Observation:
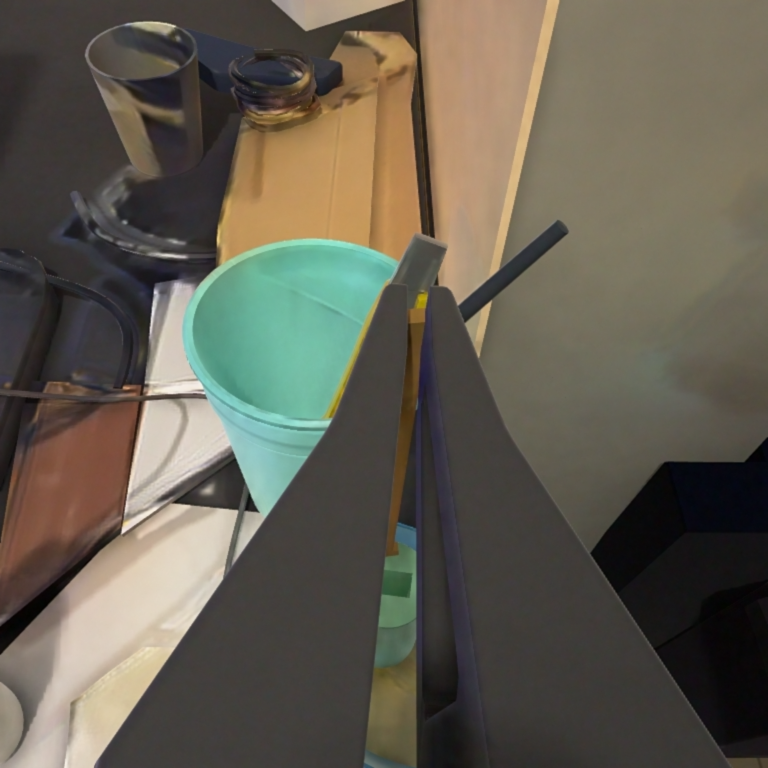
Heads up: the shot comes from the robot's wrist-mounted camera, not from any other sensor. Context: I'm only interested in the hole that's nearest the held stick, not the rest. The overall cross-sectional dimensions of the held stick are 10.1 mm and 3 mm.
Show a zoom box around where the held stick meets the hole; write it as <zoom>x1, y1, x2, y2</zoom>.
<zoom>330, 510, 430, 610</zoom>
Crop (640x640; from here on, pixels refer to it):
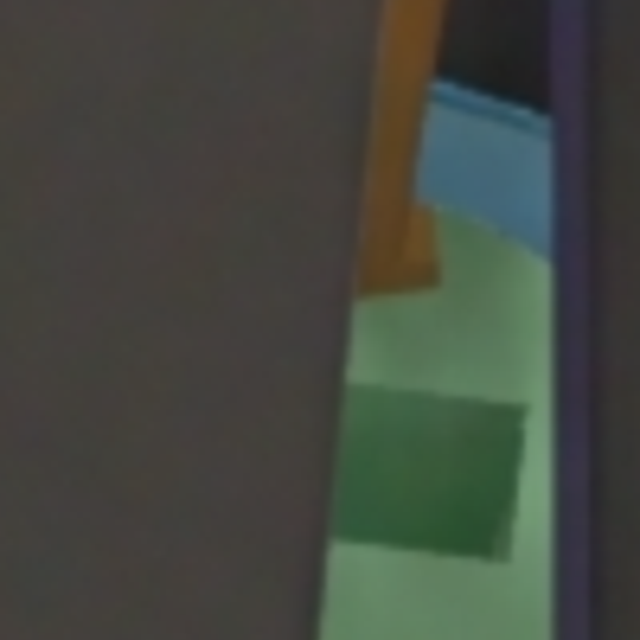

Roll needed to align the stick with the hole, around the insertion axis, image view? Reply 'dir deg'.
cw 14.7

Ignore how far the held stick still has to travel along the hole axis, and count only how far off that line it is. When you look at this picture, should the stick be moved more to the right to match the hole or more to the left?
right

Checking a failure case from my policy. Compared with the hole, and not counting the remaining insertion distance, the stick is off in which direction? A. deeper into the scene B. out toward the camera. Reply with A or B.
A

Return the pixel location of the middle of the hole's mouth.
[369, 464]

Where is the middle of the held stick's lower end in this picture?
[332, 271]

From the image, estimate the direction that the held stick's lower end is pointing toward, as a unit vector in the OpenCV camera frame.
[-0.04, 0.55, 0.83]

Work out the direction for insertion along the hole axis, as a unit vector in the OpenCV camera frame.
[-0.04, 0.56, 0.83]

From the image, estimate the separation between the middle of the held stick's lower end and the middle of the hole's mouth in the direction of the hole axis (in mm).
11 mm

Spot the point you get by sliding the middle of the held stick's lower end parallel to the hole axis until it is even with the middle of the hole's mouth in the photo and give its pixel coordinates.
[322, 352]

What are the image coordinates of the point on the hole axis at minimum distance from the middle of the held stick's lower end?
[381, 388]
